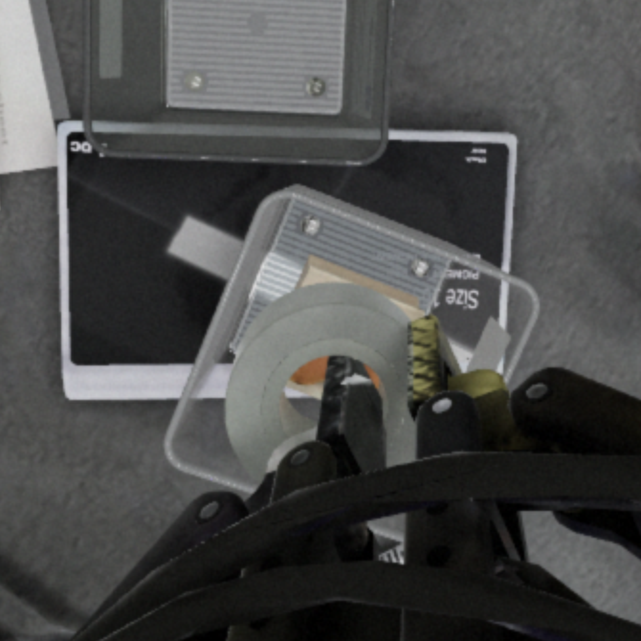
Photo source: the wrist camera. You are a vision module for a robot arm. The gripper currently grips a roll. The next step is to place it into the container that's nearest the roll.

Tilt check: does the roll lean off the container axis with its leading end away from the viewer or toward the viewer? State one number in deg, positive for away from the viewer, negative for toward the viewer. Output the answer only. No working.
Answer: 1.6
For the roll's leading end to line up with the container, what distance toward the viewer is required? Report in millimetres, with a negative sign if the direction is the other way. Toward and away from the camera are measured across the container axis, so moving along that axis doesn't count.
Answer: -16.3
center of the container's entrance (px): [354, 376]
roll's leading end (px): [331, 376]
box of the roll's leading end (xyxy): [232, 281, 427, 469]
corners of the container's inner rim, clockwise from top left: [272, 189], [542, 294], [429, 546], [162, 459]
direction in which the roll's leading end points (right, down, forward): [-0.09, -0.10, 0.99]
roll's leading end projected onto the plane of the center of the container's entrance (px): [327, 331]
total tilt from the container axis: 1.6 degrees
